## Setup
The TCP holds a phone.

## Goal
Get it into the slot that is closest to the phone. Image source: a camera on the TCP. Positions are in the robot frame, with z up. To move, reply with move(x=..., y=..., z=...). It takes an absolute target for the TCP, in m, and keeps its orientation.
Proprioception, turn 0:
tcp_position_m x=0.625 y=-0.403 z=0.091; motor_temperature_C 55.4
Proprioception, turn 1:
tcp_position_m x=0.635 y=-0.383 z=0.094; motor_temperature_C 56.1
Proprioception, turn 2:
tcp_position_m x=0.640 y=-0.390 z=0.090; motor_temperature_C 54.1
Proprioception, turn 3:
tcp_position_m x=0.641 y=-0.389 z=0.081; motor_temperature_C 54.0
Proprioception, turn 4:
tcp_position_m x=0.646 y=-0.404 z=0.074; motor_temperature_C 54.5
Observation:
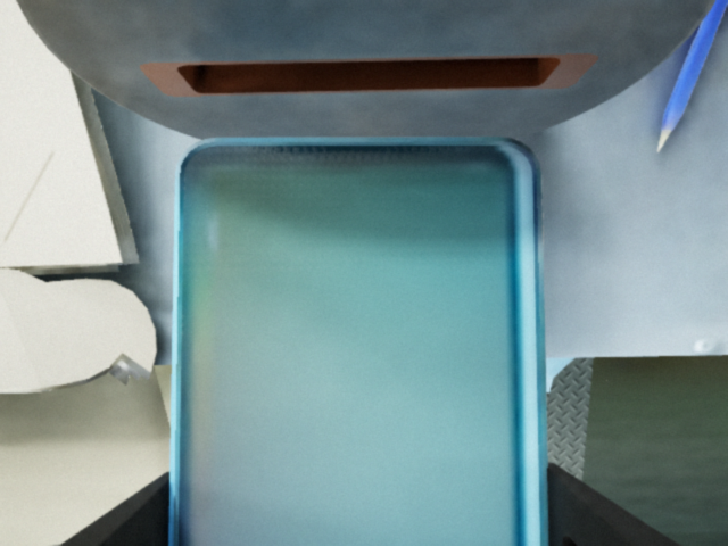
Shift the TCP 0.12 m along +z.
move(x=0.646, y=-0.404, z=0.194)
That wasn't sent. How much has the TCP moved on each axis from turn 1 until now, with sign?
x=0.011 y=-0.021 z=-0.020
